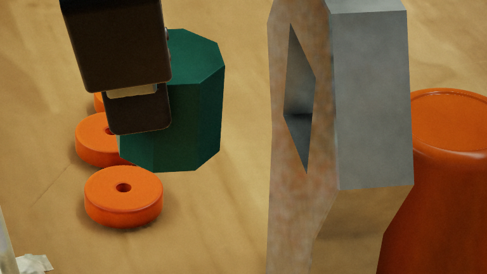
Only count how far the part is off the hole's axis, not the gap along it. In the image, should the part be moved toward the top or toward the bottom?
Bottom
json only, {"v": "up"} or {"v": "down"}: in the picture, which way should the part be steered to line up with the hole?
{"v": "down"}
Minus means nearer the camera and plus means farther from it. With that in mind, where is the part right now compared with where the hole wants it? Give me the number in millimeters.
+3.4 mm
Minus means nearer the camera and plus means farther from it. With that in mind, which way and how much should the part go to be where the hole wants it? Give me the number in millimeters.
-3.4 mm
